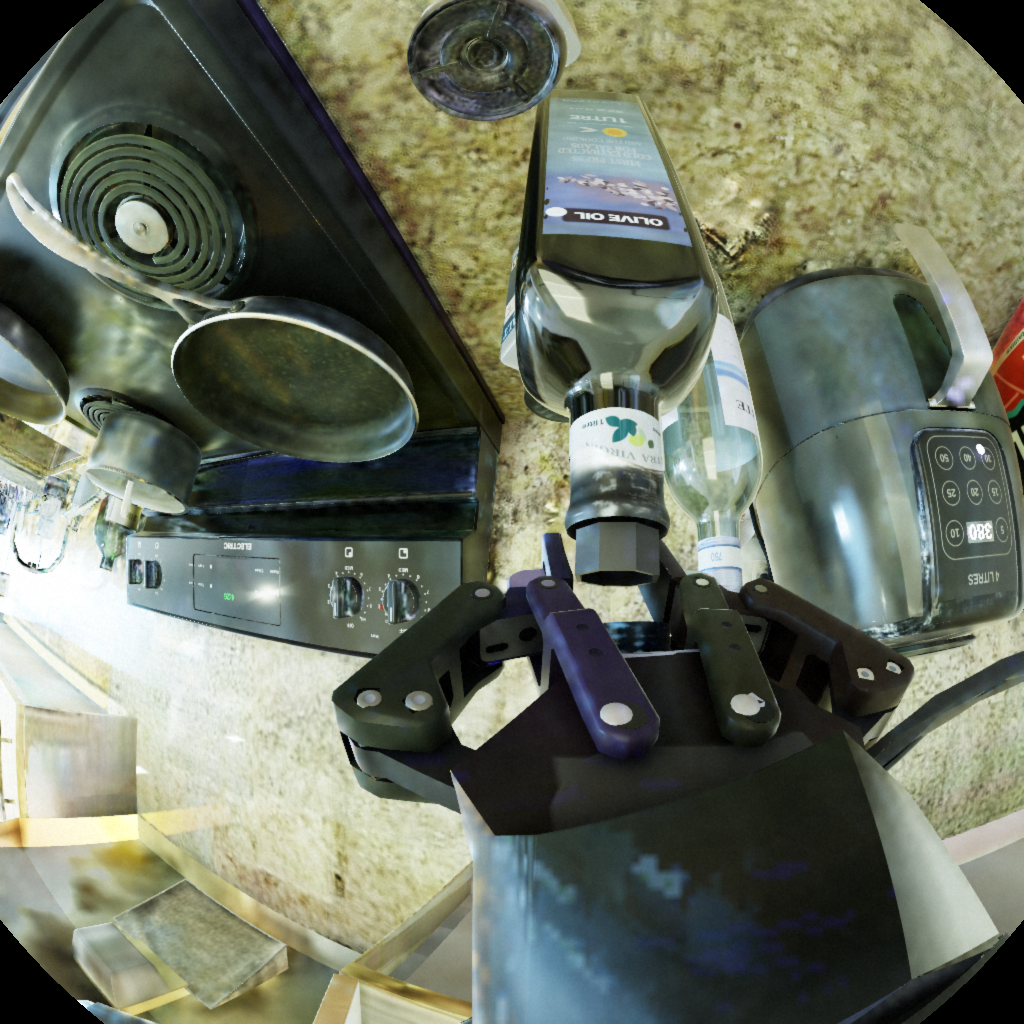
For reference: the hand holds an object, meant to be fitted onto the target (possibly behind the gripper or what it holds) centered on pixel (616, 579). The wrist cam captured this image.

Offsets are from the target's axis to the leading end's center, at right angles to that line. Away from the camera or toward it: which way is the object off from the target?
away
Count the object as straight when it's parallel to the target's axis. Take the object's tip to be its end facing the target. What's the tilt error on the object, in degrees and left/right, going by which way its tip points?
3° left
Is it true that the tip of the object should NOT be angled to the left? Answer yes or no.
yes
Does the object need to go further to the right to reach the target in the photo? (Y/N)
N
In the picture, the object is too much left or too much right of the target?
Too much right
